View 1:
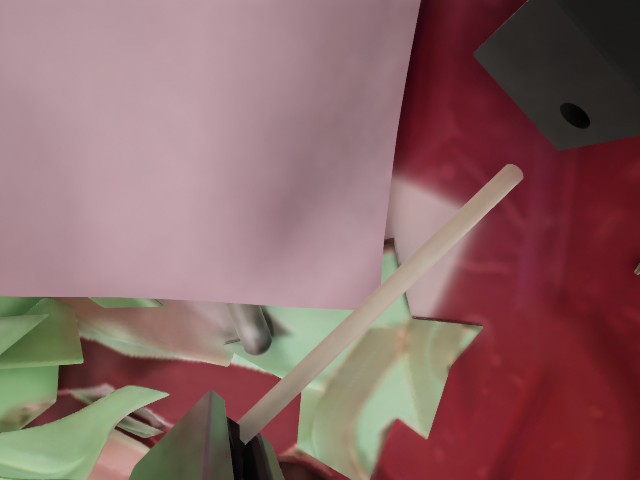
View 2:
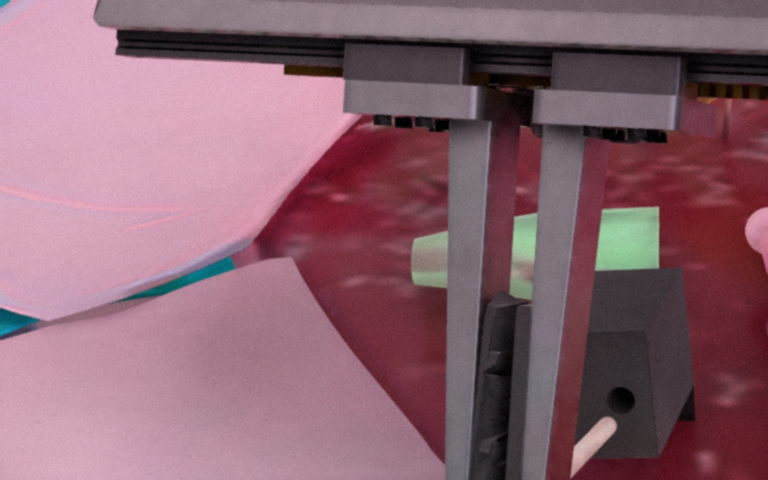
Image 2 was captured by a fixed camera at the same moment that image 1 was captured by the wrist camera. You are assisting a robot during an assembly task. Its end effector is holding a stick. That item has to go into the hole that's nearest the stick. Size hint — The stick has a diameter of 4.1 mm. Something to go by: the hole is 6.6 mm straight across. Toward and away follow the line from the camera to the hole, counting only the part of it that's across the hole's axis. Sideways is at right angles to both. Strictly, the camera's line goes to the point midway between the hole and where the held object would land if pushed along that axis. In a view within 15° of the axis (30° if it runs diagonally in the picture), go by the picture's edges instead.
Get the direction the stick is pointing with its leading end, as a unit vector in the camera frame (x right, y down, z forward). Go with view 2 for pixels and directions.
[0.34, -0.16, 0.93]

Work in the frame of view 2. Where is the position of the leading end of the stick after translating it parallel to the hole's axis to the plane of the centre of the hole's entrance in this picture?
(621, 401)

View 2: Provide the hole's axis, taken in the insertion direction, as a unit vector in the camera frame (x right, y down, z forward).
[0.30, -0.28, 0.91]

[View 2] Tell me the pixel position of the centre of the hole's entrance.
(620, 400)

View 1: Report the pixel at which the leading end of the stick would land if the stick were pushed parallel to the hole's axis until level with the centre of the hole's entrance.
(574, 116)

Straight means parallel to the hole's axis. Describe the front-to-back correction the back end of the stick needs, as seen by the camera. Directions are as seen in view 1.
Leaning away from the camera

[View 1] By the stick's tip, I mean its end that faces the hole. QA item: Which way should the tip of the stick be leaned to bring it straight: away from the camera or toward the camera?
The tip should be leaned 7° toward the camera.

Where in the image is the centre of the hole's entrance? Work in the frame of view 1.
(574, 115)

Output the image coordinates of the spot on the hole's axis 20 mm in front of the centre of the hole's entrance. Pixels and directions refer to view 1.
(497, 187)

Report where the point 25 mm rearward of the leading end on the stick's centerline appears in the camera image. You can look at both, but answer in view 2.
(581, 453)

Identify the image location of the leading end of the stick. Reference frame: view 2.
(608, 425)

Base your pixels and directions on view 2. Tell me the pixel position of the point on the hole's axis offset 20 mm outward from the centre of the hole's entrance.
(603, 431)

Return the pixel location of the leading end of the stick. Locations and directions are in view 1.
(515, 170)

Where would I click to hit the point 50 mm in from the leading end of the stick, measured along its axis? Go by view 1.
(332, 345)

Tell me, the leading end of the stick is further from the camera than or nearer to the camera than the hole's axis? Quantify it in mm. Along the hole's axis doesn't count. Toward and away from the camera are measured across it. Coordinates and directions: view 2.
further, 0.2 mm
